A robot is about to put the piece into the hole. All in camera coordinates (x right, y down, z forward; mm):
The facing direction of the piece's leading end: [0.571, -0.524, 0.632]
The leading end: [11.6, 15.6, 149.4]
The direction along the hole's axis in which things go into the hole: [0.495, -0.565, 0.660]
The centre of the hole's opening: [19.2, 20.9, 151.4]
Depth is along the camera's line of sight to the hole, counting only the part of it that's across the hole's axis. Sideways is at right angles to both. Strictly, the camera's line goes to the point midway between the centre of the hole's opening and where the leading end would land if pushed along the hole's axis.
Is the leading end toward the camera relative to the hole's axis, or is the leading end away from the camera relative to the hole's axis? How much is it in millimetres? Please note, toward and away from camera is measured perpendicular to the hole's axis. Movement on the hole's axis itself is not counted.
Toward, 3 mm
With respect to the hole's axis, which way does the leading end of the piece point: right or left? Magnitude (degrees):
Right, 5°
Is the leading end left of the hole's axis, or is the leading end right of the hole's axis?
Left
